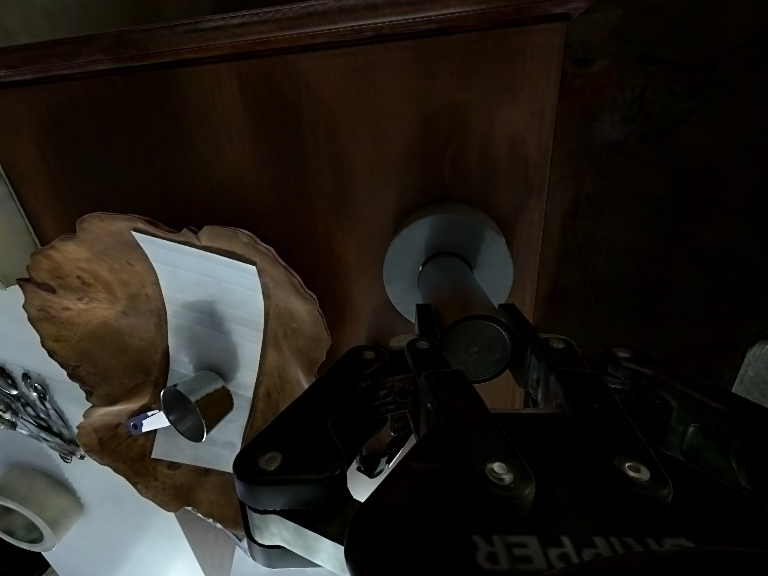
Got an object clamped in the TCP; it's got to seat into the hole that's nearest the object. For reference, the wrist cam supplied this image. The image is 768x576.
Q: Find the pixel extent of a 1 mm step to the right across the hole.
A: 1.6
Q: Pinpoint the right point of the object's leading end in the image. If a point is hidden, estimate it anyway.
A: (472, 280)
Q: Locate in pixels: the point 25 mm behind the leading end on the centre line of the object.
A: (451, 297)
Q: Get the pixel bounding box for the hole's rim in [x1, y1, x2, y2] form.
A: [418, 251, 473, 301]
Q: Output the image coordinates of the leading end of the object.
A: (444, 281)
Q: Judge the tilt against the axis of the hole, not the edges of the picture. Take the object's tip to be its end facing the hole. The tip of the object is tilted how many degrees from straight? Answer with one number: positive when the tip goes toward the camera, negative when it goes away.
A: -4°
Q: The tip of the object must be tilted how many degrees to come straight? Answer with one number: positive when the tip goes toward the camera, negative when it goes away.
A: +4°
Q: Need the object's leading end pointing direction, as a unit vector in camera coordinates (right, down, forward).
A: [0.00, -0.37, 0.93]
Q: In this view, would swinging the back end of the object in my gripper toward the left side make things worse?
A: No
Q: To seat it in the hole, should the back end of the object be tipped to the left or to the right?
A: left
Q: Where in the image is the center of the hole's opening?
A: (446, 276)
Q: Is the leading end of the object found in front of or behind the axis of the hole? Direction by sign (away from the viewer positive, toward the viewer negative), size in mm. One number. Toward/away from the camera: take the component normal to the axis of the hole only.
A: 0
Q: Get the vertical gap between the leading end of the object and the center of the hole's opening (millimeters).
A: 6
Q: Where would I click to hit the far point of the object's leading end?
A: (443, 306)
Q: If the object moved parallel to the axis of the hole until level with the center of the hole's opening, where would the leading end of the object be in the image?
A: (444, 277)
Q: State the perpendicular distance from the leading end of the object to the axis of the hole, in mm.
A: 1
